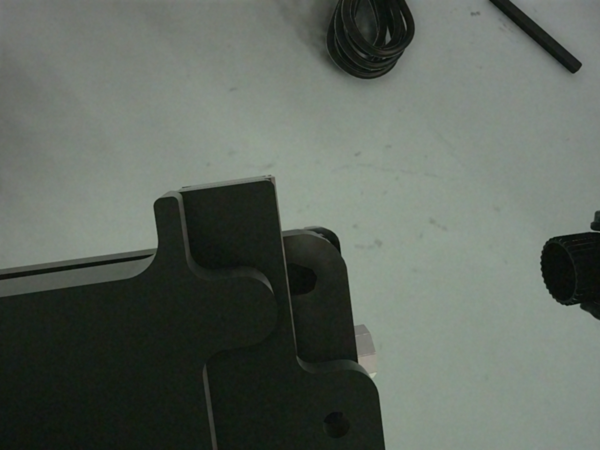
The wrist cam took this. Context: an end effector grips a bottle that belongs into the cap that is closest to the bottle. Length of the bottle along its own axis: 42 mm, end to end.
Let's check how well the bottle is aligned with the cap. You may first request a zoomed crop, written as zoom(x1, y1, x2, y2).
zoom(230, 80, 600, 450)
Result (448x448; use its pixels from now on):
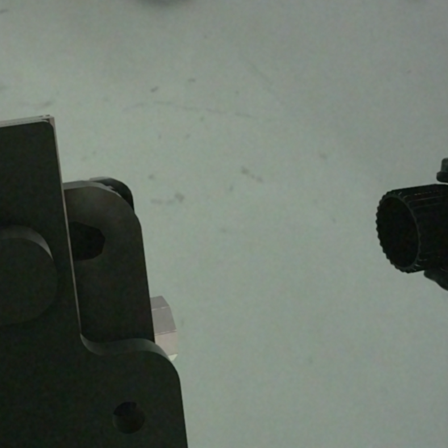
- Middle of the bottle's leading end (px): [167, 327]
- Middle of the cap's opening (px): [397, 232]
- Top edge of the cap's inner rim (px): [388, 197]
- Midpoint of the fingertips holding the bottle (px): [2, 344]
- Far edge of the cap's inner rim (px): [379, 236]
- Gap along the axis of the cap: 45.4 mm
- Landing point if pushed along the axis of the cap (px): [389, 284]
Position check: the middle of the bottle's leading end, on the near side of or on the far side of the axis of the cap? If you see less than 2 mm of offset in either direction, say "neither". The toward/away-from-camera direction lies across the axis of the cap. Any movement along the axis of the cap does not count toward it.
Far side
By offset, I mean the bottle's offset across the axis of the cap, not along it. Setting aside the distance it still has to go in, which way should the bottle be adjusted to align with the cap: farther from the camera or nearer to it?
Nearer
